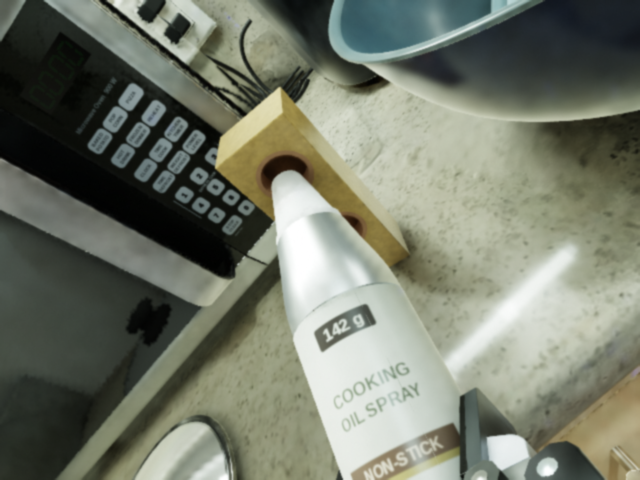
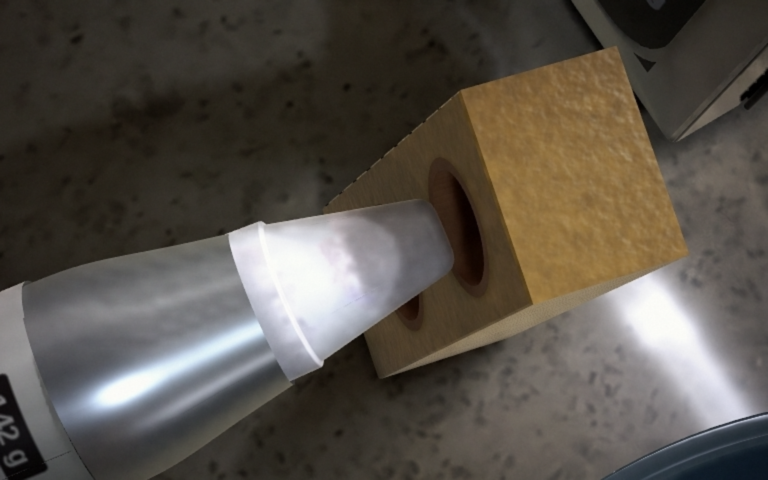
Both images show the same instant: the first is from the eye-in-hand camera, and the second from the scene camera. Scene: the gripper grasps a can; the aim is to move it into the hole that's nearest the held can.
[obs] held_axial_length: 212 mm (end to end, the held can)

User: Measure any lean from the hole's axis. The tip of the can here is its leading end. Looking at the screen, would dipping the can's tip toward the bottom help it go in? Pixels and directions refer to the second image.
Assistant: Yes
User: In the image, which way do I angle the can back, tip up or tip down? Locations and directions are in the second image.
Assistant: Tip down
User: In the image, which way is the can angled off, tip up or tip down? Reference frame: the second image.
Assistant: Tip up
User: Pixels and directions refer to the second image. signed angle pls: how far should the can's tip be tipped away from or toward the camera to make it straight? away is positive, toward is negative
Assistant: +19°
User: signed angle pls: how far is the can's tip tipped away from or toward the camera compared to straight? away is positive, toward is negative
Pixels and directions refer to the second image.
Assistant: -19°
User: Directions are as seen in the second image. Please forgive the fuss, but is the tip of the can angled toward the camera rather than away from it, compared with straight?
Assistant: Yes
